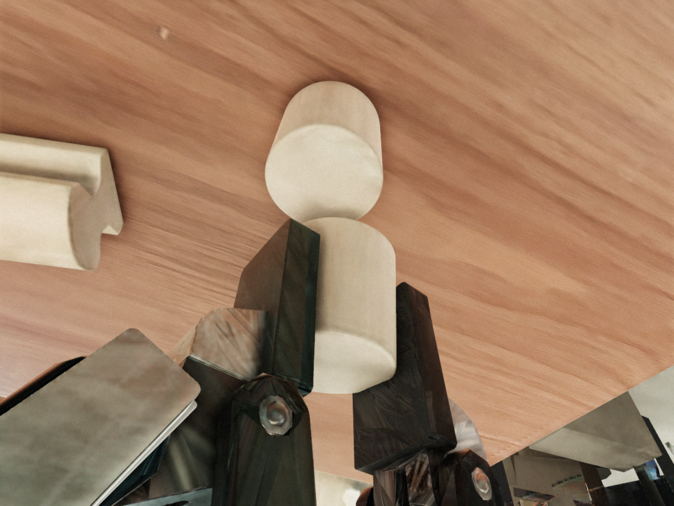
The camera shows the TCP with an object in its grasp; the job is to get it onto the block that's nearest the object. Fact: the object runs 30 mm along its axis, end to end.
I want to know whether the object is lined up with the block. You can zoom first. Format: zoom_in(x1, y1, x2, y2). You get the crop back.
zoom_in(180, 100, 560, 480)
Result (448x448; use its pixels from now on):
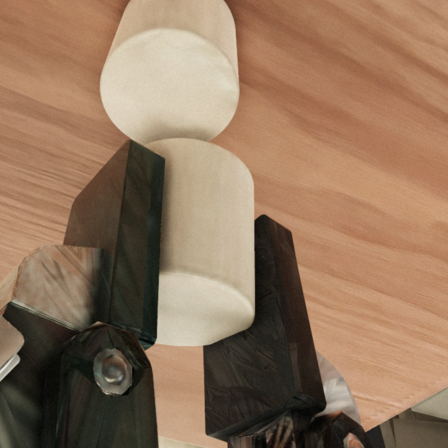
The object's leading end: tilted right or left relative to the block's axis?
right
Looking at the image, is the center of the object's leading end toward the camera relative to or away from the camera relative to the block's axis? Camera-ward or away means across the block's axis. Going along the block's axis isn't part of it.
away
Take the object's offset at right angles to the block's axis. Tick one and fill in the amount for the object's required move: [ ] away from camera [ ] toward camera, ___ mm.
Toward camera, 16.3 mm
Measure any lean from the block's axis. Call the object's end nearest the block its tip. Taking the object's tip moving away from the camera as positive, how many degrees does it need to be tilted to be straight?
8°
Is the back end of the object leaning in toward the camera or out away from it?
away
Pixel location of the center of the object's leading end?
(186, 184)
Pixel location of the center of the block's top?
(169, 96)
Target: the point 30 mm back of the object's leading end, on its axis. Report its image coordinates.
(172, 314)
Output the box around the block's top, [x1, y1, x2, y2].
[99, 29, 239, 151]
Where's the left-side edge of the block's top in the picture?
(98, 90)
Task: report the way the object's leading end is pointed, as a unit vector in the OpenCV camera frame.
[0.08, -0.75, 0.65]
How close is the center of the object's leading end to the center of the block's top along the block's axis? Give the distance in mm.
8.3 mm
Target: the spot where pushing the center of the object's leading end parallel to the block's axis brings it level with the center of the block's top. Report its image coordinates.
(187, 160)
